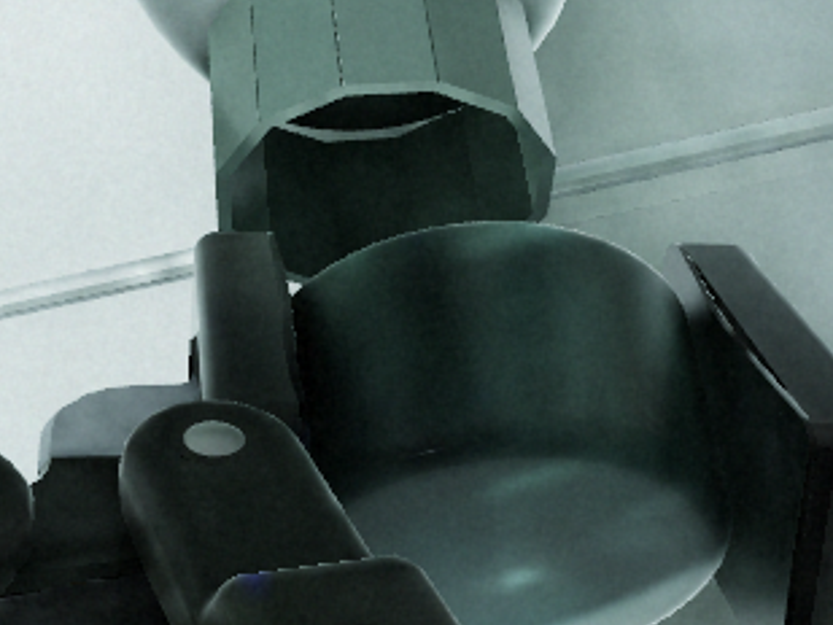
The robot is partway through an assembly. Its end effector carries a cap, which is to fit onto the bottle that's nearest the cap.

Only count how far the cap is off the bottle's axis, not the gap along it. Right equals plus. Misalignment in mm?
5.9 mm
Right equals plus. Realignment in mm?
-5.9 mm
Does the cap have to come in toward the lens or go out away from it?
in
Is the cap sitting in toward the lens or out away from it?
out
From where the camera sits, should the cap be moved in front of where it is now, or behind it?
in front
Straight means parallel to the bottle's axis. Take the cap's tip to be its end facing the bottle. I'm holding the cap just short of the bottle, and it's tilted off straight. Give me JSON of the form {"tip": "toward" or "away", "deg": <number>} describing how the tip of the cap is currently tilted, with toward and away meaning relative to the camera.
{"tip": "away", "deg": 4}
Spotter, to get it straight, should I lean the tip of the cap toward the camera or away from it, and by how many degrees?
Toward the camera, 4°
